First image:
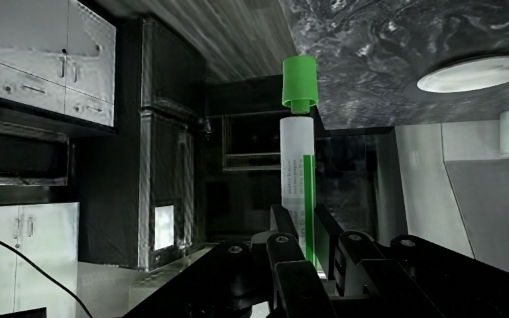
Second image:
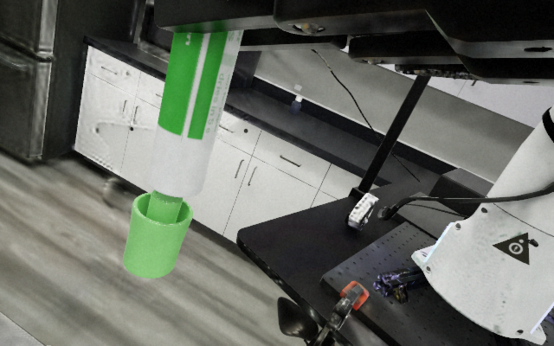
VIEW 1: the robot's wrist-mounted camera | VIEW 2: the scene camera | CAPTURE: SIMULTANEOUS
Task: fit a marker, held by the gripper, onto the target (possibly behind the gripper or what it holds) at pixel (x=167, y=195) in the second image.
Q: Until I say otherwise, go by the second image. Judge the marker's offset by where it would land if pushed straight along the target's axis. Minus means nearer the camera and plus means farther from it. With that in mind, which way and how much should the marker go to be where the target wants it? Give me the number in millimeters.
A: -2 mm
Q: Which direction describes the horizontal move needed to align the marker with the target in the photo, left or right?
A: Left
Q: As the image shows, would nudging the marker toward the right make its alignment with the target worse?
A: Yes
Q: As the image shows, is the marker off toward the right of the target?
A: Yes
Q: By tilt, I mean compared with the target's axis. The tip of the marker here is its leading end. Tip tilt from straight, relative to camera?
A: 2.2° toward the camera.
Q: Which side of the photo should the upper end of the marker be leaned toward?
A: The right.
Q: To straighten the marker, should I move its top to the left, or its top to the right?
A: Top to the right
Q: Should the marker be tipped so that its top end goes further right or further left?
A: right
